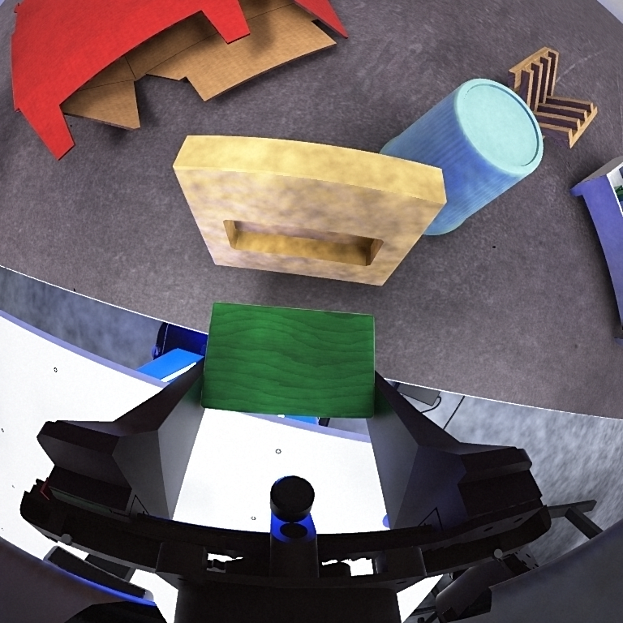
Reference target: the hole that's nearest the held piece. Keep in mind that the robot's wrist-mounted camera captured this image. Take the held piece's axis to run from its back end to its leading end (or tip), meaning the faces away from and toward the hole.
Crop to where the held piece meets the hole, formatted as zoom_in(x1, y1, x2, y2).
zoom_in(190, 200, 480, 490)
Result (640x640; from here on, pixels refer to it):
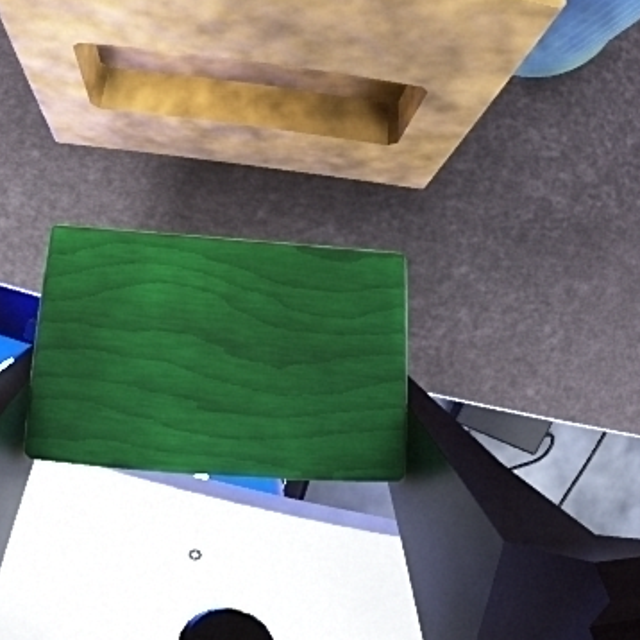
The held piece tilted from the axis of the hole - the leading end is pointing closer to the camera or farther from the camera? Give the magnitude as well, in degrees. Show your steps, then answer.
If it were straight, the held piece would be seen about 74° from end-on
It's seen about 72° from end-on
Its back end leans 74 - 72 = 2° closer to the camera, so its leading end points farther from the camera
=> farther, 2°
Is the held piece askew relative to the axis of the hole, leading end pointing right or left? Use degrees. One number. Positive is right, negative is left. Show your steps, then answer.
Leading end at (226, 256)
30 mm back along its center line: (217, 397)
If it were straight, that would be at (209, 396)
The difference has a component of 8.5 px right
At about 4.91 px/mm, that's 8.5 / 4.91 = 1.7 mm
Its back end leans asin(1.7 / 30) = 3° that way, so its leading end points left
=> -3
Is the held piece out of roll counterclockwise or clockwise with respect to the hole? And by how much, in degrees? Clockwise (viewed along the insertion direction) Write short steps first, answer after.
Across its leading end, its midline runs from (60, 242) to (390, 269)
Matched to the hole, that would run from (61, 244) to (391, 267)
So it's rolled about 2° clockwise
=> clockwise, 2°
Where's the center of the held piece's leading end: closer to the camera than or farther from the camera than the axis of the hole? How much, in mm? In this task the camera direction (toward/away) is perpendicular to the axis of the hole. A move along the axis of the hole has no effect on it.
farther, 9.2 mm
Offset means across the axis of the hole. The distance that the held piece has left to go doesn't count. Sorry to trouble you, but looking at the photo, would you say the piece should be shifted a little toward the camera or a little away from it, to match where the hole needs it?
toward
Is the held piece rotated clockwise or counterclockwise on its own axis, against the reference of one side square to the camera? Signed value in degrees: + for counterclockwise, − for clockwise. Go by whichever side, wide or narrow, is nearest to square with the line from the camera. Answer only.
-2
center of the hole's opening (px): (246, 95)
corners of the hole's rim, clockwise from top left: (71, 41), (430, 88), (395, 146), (91, 107)
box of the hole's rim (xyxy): [71, 41, 430, 146]
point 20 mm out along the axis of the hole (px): (235, 179)
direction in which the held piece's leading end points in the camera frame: [0.05, -0.94, 0.33]
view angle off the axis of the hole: 61°
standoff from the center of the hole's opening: 34.0 mm
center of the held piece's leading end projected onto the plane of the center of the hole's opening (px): (245, 114)
